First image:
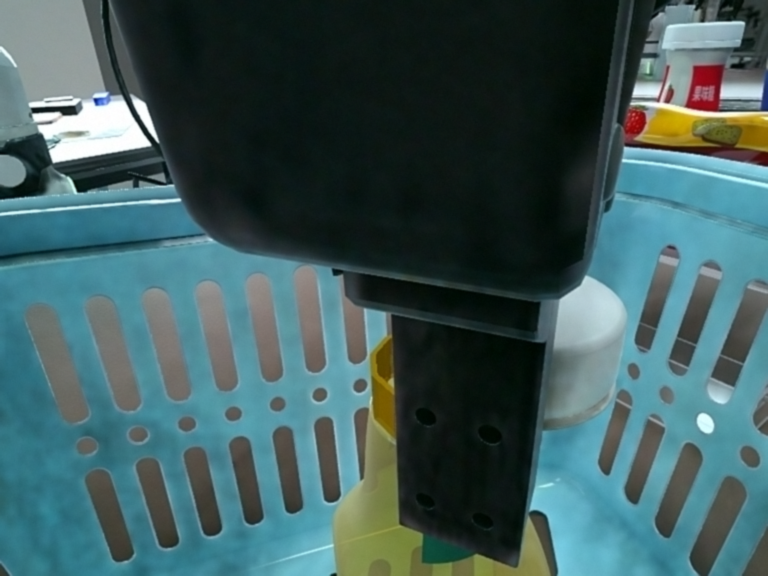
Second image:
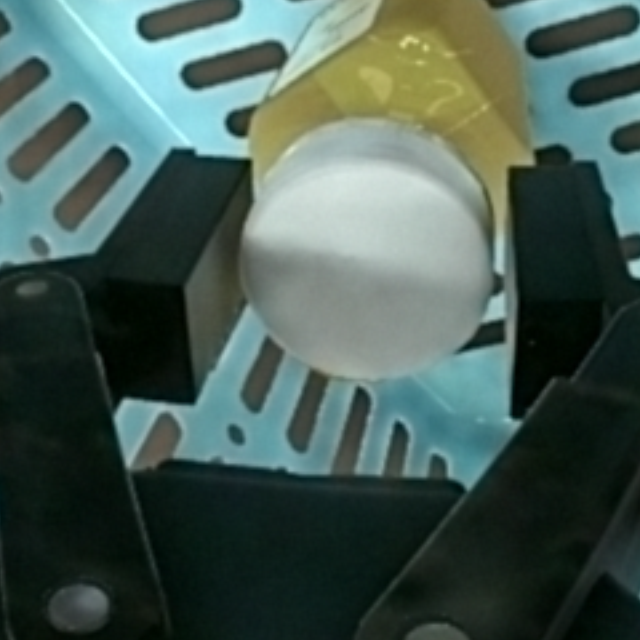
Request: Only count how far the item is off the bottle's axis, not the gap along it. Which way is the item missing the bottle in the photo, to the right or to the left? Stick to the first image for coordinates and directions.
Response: It's missing it to the right.
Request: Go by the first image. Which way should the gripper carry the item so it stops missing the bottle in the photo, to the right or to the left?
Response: It should carry it to the left.
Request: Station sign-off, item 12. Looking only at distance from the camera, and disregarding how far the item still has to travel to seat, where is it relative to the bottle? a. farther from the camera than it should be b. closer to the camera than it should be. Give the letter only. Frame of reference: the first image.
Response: b
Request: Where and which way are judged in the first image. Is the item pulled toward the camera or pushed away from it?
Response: pulled
